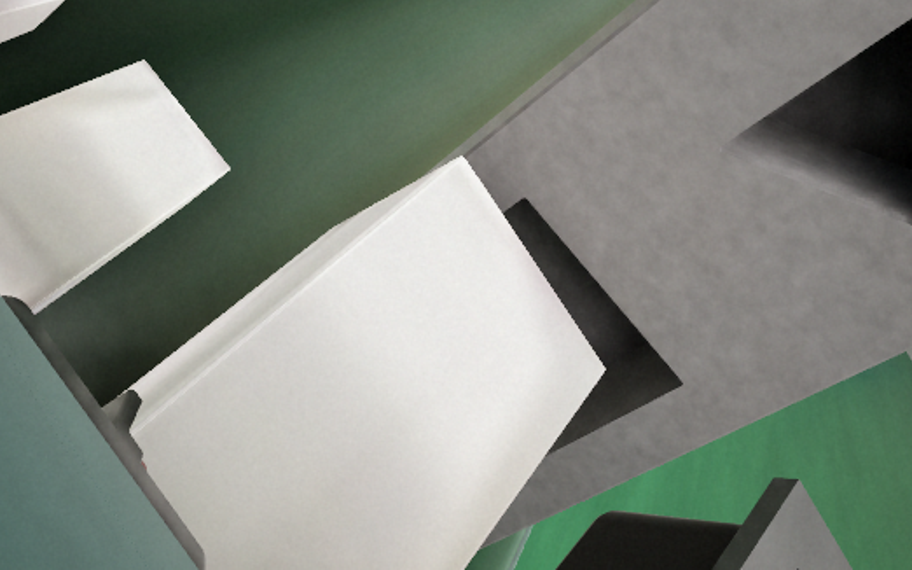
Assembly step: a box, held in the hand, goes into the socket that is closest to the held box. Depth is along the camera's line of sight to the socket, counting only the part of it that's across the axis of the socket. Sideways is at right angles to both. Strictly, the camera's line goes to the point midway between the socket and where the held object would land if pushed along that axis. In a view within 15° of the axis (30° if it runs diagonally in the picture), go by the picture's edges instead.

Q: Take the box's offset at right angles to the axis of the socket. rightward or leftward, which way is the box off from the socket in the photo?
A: leftward
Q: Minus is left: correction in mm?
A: 16.6 mm
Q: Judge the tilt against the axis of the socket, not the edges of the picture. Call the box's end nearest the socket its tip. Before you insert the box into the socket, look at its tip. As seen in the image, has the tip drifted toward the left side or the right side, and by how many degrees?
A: The right side, 7 degrees
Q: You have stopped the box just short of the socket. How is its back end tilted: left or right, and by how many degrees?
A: Left, 7°
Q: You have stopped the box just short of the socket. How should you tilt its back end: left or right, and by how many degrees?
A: Right, 7°
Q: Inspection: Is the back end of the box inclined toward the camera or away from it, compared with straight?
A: The back end is inclined 13° away from the camera.
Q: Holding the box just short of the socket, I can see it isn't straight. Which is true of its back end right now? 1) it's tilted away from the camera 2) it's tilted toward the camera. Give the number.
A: 1
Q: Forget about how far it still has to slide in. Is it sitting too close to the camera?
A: Yes
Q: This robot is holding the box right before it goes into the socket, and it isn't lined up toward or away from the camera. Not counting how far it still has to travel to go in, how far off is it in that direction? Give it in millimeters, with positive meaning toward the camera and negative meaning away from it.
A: +8.2 mm
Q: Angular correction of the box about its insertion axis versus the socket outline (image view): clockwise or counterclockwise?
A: counterclockwise
